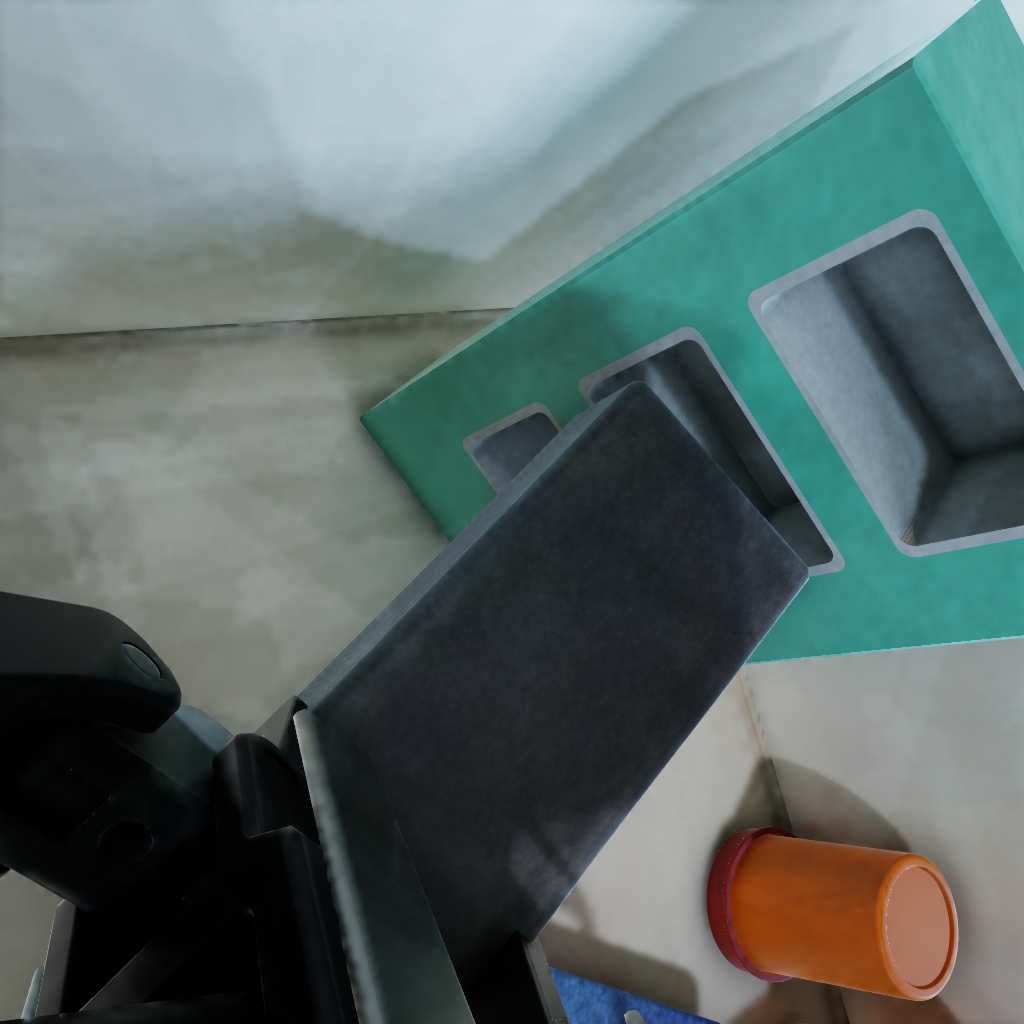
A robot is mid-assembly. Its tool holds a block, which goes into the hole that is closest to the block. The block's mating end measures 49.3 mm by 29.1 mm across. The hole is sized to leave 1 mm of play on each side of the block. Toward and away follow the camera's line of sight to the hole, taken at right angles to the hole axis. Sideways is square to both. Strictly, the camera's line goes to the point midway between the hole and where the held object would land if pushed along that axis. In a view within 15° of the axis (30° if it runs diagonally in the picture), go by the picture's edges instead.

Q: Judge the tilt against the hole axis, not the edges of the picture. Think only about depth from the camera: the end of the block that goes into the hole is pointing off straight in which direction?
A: Toward the camera
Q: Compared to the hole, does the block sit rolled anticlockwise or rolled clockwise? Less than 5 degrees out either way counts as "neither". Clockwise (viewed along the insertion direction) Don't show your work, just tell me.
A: anticlockwise
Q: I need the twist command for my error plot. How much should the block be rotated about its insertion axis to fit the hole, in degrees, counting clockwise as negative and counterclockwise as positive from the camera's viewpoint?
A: -7°
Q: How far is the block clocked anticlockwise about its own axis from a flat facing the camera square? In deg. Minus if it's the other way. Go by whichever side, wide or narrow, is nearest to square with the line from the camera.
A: -16
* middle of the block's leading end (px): [692, 487]
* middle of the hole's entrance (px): [706, 471]
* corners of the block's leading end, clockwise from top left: [578, 412], [644, 372], [819, 570], [732, 582]
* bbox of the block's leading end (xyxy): [578, 372, 819, 582]
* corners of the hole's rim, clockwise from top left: [584, 389], [694, 335], [838, 561], [716, 584]
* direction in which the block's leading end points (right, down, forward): [0.65, -0.67, 0.35]
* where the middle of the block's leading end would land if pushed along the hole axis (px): [705, 472]
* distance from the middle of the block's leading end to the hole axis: 0.4 mm
